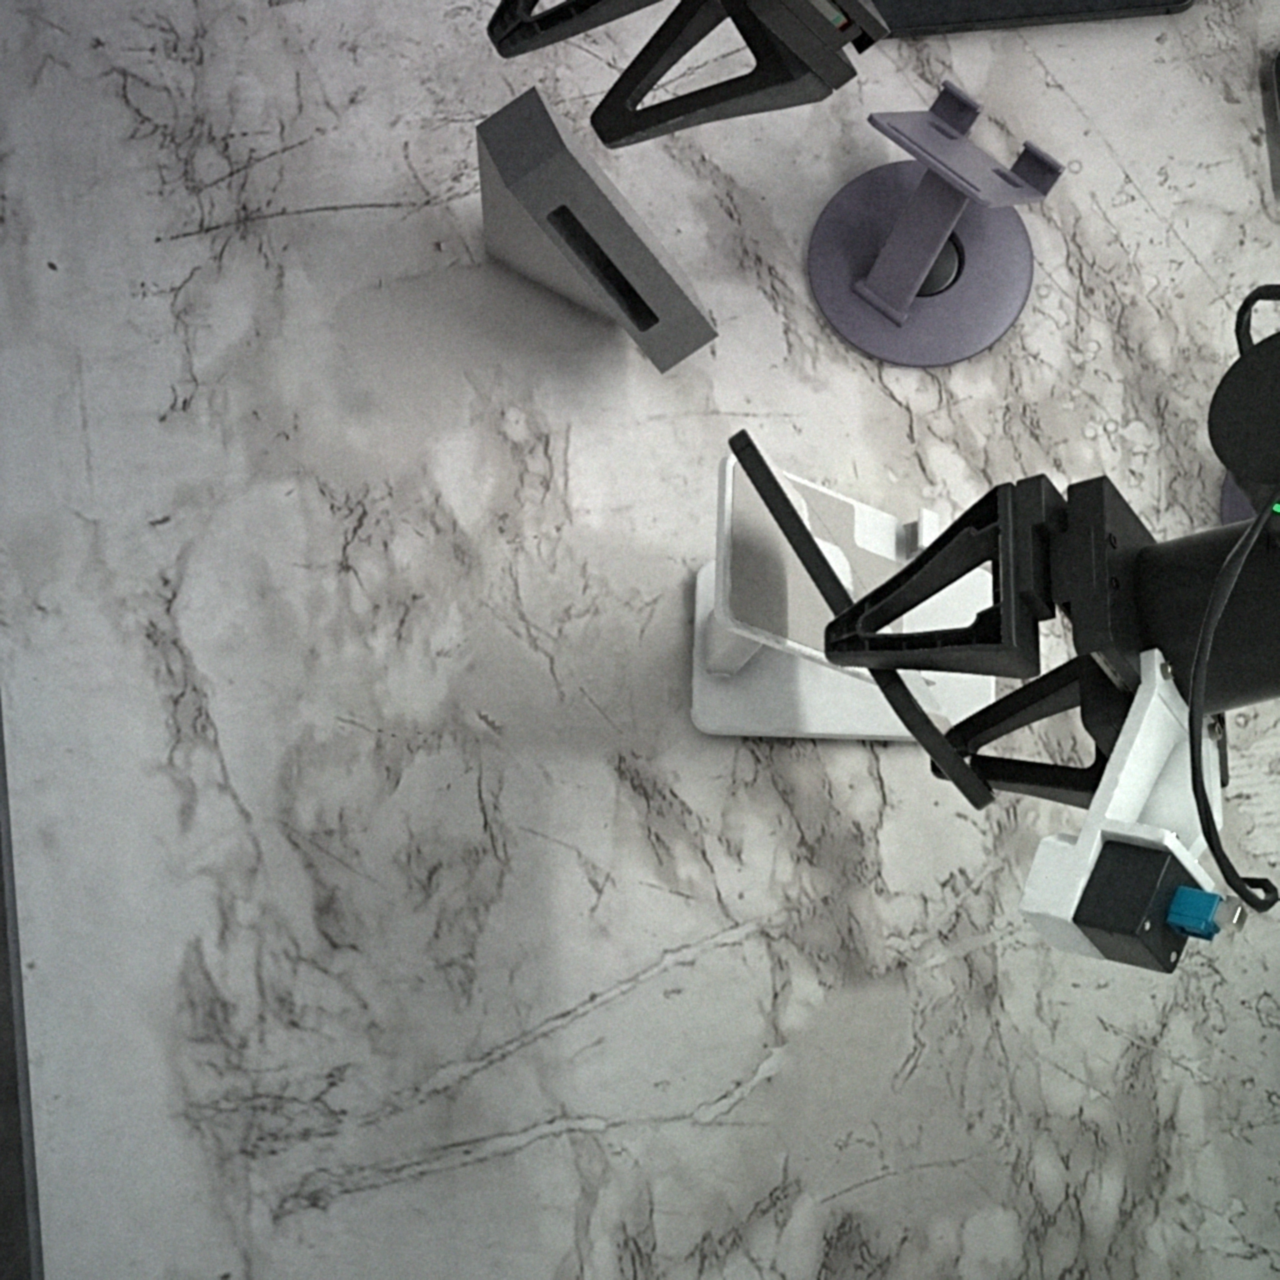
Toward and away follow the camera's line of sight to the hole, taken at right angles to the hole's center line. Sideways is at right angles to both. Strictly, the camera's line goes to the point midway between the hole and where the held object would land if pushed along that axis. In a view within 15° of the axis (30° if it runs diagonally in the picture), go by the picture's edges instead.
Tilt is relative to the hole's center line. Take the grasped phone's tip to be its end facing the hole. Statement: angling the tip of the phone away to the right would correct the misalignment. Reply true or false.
true
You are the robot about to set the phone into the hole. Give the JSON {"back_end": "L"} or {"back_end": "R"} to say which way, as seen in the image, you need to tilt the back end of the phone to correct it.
{"back_end": "L"}
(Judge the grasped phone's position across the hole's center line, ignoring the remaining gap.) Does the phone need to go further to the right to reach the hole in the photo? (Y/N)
N
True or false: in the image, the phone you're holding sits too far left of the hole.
False
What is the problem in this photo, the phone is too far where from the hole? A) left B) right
B
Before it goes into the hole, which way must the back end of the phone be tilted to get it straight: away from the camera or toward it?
The back end must be tilted 4° toward the camera.
